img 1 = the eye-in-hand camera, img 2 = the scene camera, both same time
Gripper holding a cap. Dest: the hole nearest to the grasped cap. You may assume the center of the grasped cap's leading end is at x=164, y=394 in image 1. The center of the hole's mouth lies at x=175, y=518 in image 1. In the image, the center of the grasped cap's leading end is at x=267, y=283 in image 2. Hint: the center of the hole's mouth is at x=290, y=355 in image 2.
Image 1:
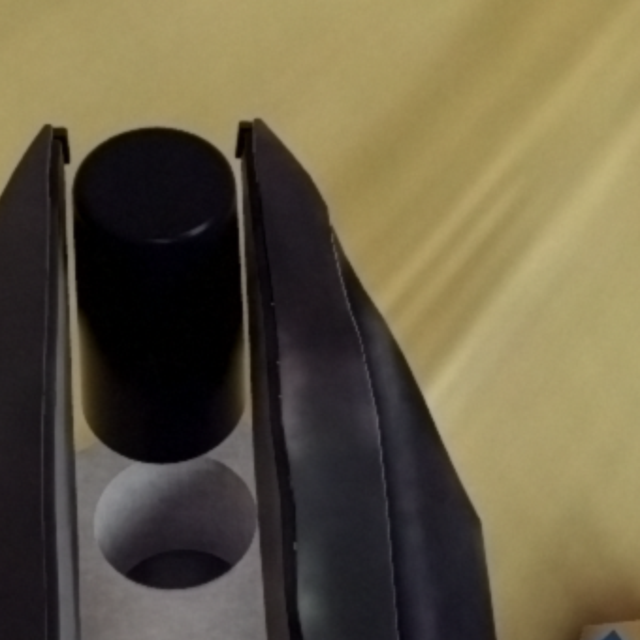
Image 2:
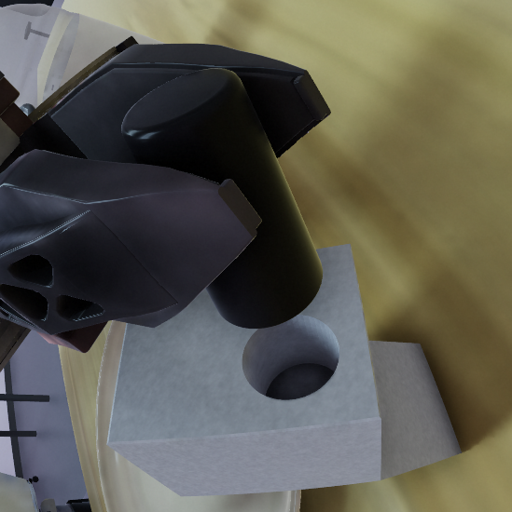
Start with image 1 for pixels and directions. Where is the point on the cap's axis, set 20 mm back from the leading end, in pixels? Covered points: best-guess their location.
x=157, y=261
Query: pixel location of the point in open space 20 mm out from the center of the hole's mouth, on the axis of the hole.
x=167, y=394
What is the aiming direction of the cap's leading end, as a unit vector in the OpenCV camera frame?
[-0.02, 0.71, 0.70]
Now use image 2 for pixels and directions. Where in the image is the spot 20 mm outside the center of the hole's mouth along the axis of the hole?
x=265, y=283
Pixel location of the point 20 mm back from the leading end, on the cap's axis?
x=214, y=172
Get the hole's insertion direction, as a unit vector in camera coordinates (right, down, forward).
[0.26, 0.59, 0.77]
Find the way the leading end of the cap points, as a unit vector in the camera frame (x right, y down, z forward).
[0.34, 0.61, 0.72]
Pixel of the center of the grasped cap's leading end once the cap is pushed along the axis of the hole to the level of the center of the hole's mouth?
x=291, y=353
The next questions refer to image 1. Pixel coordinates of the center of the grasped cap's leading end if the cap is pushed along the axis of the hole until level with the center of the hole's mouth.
x=172, y=516
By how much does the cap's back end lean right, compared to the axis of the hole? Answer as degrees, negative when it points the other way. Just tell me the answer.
0.6
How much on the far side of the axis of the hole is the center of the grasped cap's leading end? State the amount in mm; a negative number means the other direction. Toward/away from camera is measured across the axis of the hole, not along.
0.2
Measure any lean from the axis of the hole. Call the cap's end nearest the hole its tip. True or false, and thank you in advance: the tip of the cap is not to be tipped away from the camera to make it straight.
True
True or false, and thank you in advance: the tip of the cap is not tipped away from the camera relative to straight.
False
